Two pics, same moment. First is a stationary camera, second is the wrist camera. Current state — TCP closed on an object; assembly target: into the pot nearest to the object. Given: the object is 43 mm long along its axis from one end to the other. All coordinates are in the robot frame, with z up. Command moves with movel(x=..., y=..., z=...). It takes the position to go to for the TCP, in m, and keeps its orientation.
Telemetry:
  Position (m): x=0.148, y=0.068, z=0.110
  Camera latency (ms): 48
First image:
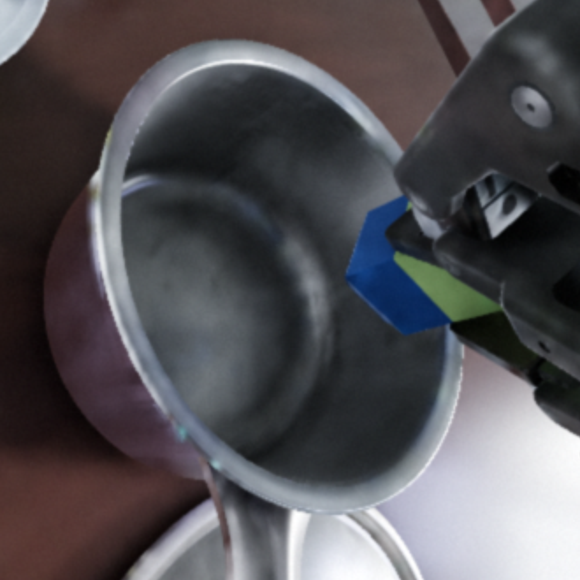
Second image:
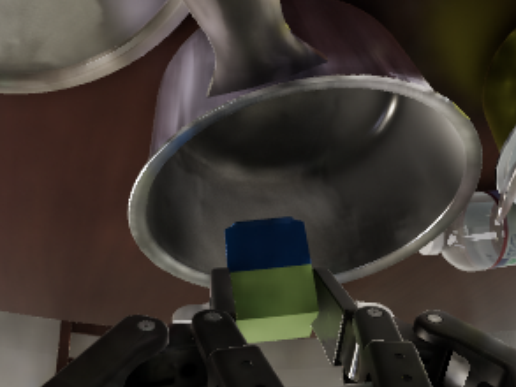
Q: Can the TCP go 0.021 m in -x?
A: movel(x=0.127, y=0.068, z=0.110)
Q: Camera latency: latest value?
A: 48 ms
